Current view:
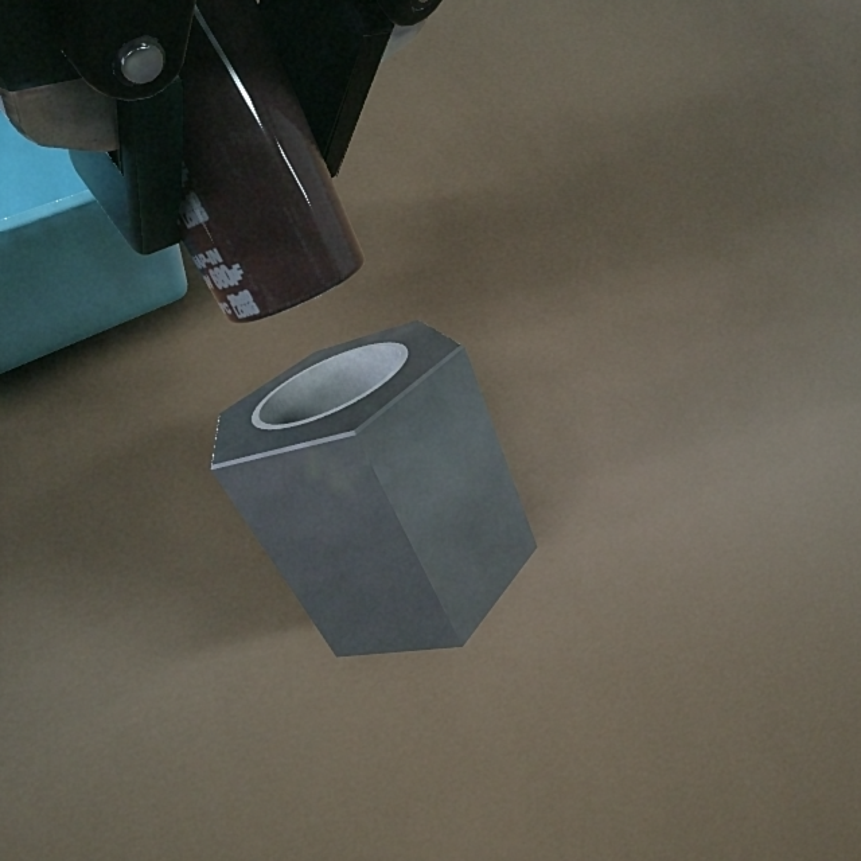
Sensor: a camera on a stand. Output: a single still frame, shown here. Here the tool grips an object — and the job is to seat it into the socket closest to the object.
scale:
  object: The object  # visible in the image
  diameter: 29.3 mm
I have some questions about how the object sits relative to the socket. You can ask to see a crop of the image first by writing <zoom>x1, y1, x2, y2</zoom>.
<zoom>130, 0, 630, 500</zoom>
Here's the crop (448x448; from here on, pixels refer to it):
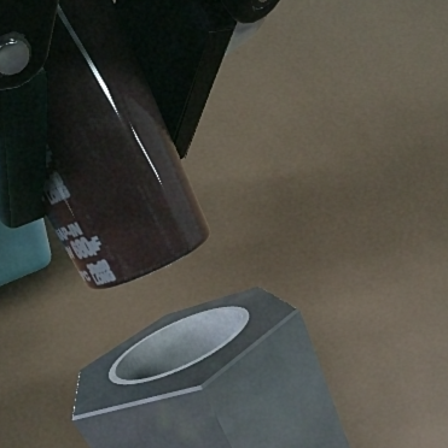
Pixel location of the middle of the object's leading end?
[151, 261]
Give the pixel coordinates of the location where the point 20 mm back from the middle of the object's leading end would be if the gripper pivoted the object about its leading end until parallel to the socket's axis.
[105, 168]
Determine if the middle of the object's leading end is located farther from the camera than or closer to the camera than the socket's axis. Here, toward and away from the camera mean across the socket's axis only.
Farther
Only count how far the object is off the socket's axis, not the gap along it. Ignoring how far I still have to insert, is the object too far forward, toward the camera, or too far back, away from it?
It's too far back.
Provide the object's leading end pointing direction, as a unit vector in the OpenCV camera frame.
[0.35, 0.82, 0.46]
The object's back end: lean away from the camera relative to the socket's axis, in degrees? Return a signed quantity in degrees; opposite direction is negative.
-1
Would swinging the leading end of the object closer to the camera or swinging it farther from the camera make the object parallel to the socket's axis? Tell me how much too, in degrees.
1 degree closer
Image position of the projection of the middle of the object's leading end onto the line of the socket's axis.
[141, 267]
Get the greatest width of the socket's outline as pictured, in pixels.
139
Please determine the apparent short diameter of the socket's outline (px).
41
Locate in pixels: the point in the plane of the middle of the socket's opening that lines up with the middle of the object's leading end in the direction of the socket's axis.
[187, 333]
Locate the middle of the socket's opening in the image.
[178, 341]
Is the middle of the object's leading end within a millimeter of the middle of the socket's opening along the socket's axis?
No
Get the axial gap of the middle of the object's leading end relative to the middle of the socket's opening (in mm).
18.4
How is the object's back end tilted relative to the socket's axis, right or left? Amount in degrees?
0 degrees
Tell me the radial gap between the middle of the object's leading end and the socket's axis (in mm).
4.0
